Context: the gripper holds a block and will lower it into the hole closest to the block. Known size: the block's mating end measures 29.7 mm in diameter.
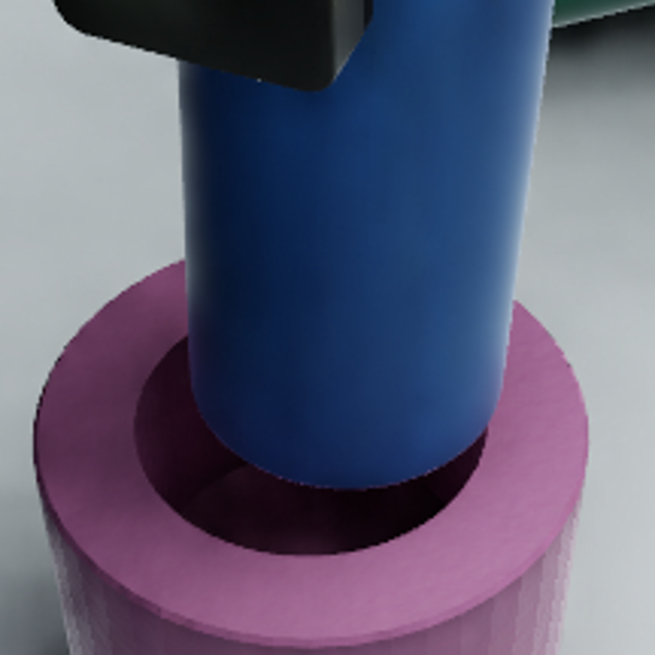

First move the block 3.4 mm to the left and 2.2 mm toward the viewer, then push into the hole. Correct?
Yes. It's already straight, so go ahead.
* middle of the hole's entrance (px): (311, 417)
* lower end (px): (346, 376)
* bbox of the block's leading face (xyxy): [190, 270, 501, 495]
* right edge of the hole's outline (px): (489, 415)
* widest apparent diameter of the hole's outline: 353 px
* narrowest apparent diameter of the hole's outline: 261 px
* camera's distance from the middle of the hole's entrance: 17.7 cm
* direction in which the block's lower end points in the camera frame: [-0.03, 0.65, 0.76]
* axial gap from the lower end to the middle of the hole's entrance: 3.1 mm
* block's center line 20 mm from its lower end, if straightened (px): (346, 214)
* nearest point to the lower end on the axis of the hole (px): (310, 394)
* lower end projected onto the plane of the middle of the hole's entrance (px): (346, 399)
